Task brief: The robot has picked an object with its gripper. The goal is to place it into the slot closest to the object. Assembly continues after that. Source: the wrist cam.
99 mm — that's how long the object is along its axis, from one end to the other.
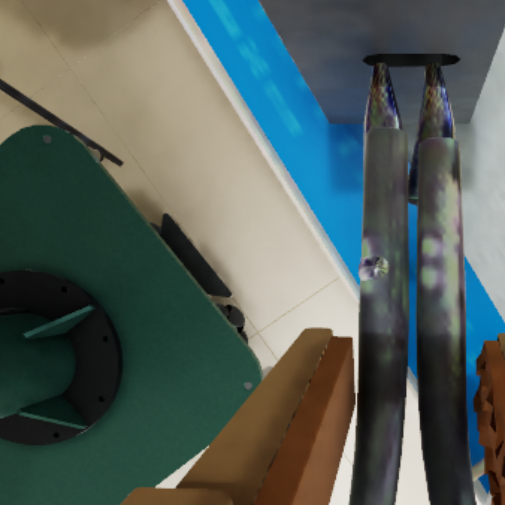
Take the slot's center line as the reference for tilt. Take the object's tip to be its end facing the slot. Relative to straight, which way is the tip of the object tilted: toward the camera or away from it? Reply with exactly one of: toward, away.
away

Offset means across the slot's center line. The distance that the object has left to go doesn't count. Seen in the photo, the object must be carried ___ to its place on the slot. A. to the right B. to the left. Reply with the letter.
A

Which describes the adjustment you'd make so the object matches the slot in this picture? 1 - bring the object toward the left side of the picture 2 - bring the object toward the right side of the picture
2

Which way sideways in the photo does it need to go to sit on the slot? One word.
right
